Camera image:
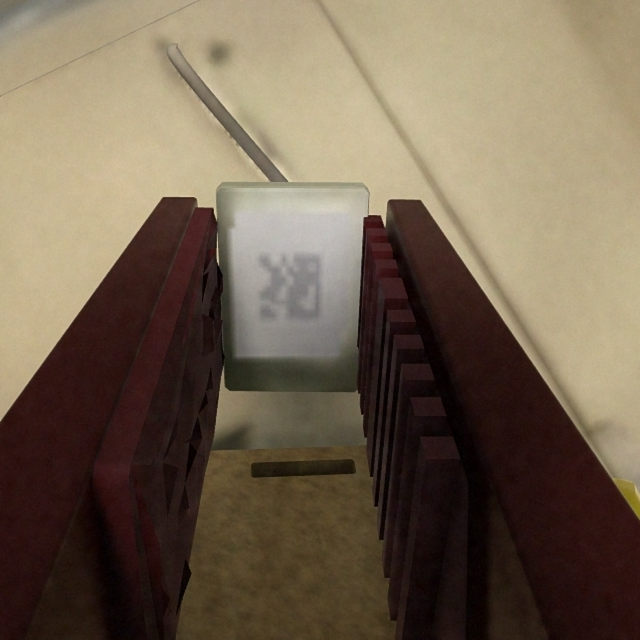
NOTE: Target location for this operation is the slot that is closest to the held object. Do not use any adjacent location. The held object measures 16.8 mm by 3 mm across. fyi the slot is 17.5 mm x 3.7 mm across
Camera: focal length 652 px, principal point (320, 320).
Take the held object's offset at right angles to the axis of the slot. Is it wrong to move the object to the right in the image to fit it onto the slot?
No
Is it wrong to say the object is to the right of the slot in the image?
Yes
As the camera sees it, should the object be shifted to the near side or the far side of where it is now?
the far side
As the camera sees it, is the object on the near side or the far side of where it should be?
the near side
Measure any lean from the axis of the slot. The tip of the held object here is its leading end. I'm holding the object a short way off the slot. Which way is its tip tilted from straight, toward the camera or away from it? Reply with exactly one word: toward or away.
toward
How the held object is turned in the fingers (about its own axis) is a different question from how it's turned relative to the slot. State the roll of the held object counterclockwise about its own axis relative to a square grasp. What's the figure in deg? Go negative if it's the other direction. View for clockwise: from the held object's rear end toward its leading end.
1.0
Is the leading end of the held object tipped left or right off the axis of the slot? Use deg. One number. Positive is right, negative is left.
-0.3
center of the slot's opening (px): (303, 468)
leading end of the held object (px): (292, 388)
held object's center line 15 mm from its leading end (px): (293, 276)
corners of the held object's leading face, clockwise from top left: (226, 382), (357, 382), (359, 394), (224, 394)
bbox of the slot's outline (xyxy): [250, 458, 356, 477]
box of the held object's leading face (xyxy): [224, 382, 359, 394]
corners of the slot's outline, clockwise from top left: (250, 462), (353, 458), (356, 473), (250, 477)
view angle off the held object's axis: 59.4°
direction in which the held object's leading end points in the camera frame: [-0.02, 0.91, 0.42]
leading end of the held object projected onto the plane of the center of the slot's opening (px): (292, 541)
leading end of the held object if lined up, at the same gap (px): (304, 326)
